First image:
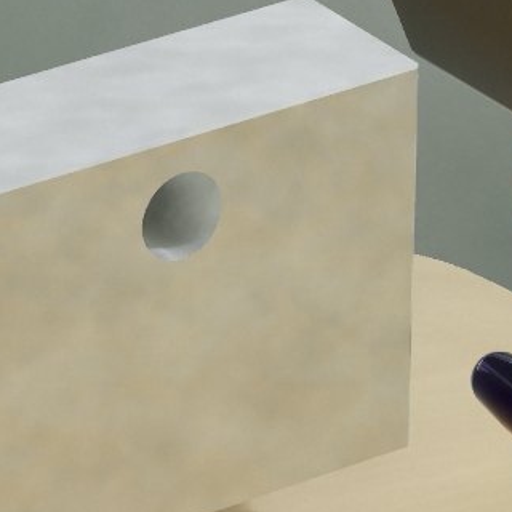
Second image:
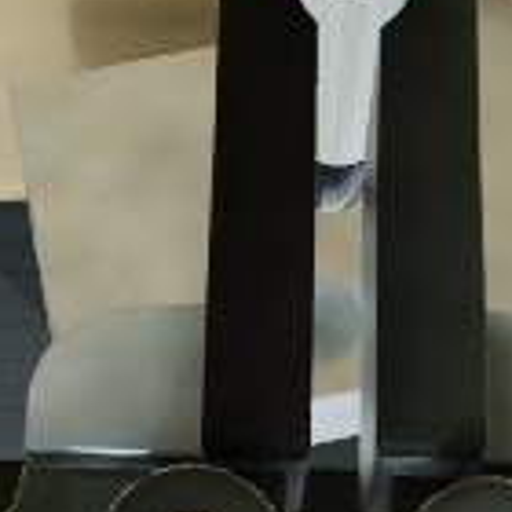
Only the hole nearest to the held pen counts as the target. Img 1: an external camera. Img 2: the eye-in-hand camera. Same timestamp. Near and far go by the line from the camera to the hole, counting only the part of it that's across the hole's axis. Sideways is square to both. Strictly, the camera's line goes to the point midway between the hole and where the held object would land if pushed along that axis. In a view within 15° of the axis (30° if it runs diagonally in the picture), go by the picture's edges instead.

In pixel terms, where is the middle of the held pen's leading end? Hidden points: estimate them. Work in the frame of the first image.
(486, 371)
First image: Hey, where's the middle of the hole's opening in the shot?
(182, 216)
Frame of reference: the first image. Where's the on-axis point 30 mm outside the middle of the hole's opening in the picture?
(340, 324)
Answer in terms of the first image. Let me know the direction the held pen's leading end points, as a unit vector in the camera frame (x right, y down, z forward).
[-0.51, -0.39, 0.77]
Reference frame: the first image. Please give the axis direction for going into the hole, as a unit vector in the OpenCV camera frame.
[-0.52, -0.39, 0.77]
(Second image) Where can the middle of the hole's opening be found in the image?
(318, 319)
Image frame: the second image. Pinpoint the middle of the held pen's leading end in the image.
(330, 189)
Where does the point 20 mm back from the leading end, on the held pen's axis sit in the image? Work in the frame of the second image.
(341, 94)
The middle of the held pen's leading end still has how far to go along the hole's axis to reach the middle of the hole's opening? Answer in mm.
53.5 mm
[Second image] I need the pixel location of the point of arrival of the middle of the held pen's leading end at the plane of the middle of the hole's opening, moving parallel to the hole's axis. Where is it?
(315, 358)
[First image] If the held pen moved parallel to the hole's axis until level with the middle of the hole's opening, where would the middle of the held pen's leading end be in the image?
(193, 174)
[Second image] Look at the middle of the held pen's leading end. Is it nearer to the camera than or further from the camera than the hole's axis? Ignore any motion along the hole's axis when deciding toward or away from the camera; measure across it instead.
nearer
